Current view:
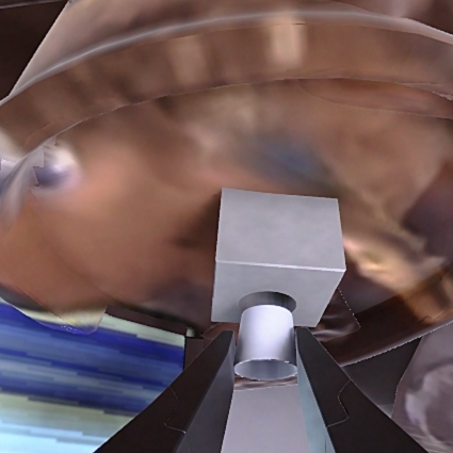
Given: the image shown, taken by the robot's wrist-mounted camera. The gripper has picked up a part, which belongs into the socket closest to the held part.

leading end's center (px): (267, 315)
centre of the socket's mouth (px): (267, 305)
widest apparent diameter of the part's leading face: 51 px
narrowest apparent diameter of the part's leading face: 22 px
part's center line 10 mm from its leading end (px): (266, 342)
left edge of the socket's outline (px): (237, 305)
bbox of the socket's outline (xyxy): [237, 291, 296, 318]
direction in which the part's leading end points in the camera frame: [0.00, -0.81, 0.59]
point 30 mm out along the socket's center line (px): (266, 387)
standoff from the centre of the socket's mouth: 6.1 mm
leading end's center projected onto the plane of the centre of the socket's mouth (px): (267, 300)
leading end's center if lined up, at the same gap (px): (267, 320)

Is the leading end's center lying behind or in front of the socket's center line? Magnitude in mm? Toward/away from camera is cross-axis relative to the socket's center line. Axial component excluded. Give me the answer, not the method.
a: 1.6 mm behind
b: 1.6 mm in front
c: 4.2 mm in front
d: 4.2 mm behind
c

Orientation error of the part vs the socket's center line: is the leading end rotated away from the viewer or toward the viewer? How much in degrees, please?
1 degree toward

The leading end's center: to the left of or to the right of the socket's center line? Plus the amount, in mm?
0.0 mm

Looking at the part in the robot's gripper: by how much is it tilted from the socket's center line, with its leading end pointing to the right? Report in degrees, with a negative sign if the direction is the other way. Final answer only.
1

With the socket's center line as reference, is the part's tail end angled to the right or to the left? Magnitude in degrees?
1 degree left
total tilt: 1 degree
